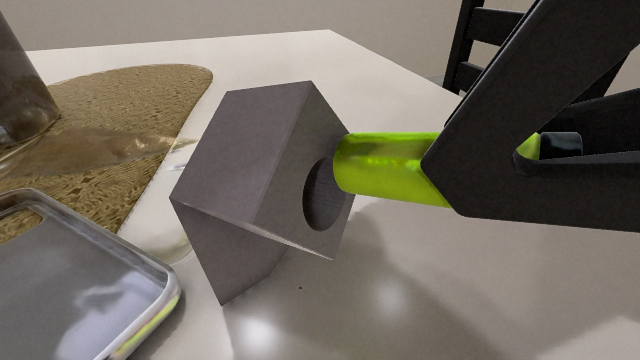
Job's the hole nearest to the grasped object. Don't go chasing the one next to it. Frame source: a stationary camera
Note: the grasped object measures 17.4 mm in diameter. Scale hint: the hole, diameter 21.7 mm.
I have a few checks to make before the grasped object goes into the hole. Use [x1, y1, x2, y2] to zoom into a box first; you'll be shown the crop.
[240, 60, 460, 280]
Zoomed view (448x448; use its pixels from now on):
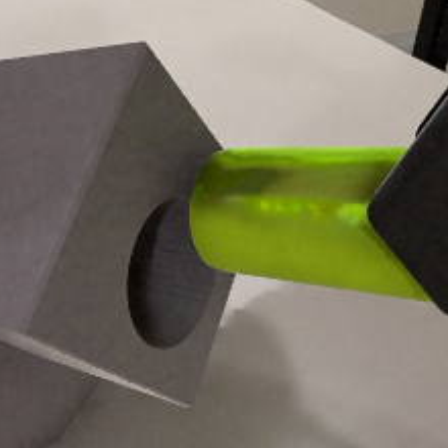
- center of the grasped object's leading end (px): [218, 209]
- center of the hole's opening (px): [176, 272]
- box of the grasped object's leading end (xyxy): [185, 149, 246, 268]
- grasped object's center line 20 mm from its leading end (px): [360, 219]
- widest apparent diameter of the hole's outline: 155 px
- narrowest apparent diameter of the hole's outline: 86 px
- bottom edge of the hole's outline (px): [166, 349]
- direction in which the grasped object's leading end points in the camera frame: [-0.80, -0.10, 0.59]
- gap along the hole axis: 3 mm
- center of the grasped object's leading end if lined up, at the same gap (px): [195, 276]
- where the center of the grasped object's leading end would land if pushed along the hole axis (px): [199, 207]

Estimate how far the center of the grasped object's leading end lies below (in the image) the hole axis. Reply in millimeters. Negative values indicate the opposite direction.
-10

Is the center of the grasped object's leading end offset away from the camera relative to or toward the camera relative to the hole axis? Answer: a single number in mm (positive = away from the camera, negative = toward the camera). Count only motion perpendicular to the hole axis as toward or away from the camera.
+4

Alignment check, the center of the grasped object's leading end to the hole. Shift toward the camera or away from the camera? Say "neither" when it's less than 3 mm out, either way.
toward
